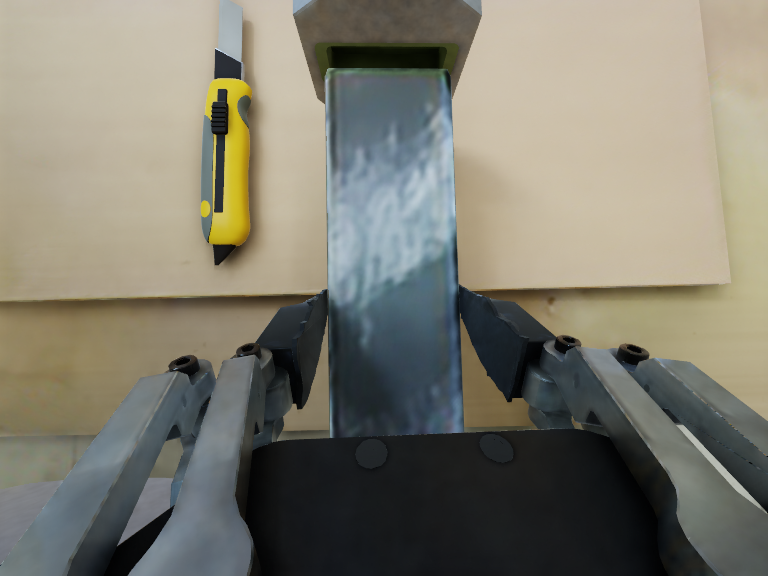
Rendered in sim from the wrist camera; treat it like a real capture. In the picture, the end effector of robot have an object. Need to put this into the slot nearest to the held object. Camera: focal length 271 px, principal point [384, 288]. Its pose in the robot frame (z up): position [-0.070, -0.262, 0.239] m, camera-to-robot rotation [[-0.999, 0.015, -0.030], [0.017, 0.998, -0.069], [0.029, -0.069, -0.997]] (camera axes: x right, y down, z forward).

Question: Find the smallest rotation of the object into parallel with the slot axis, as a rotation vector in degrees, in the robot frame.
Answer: [1, 0, 0]
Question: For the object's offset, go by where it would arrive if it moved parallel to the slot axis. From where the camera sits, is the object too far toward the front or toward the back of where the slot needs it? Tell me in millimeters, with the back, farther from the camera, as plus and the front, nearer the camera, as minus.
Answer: -6.7 mm
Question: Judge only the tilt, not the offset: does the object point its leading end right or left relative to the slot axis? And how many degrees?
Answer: 0 degrees
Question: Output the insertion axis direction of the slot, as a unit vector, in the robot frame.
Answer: [0.00, -1.00, 0.00]
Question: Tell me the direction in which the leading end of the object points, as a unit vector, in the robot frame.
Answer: [0.01, -1.00, 0.02]
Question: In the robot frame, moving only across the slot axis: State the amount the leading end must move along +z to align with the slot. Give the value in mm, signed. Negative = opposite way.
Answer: -6.7
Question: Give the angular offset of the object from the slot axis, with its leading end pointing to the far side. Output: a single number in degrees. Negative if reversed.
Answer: -1
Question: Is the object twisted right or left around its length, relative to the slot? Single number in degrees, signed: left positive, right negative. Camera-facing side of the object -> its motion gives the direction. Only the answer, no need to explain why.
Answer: -1
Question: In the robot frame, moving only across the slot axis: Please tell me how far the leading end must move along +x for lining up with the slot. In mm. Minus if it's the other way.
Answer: -0.1
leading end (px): [387, 80]
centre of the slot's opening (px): [386, 65]
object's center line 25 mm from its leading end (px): [388, 130]
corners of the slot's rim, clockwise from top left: [325, 46], [448, 46], [439, 81], [332, 81]
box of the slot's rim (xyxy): [325, 46, 448, 81]
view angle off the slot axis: 47 degrees
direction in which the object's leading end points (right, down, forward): [-0.02, -1.00, 0.05]
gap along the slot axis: 14.5 mm
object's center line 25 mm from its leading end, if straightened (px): [388, 129]
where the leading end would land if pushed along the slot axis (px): [386, 53]
